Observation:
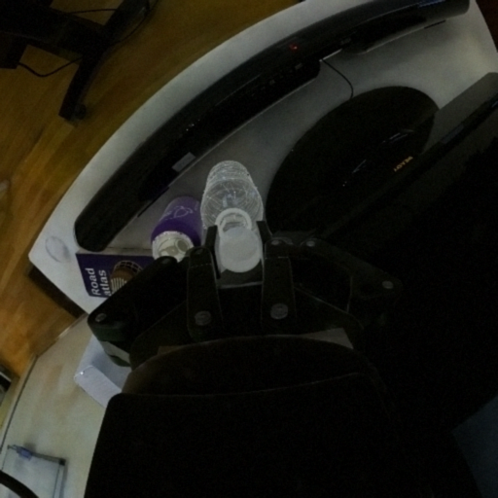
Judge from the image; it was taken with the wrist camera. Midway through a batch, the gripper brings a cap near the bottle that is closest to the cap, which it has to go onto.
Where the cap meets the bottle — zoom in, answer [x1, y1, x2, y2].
[190, 180, 290, 280]
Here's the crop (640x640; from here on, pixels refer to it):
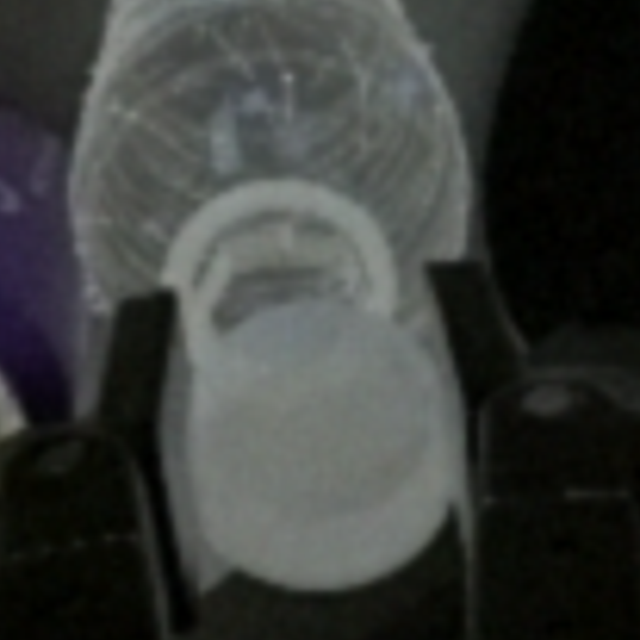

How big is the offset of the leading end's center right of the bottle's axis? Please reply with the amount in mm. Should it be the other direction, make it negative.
+2.5

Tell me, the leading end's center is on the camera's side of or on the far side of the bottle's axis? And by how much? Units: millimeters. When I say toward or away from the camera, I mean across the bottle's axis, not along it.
3.4 mm to the camera's side

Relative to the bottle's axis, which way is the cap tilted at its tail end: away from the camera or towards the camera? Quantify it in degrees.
2° towards

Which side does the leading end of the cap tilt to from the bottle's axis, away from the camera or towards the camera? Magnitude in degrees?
2° away
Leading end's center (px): (317, 420)
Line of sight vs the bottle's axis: 26°
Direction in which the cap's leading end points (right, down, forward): [-0.06, -0.46, 0.89]
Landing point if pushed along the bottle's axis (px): (302, 306)
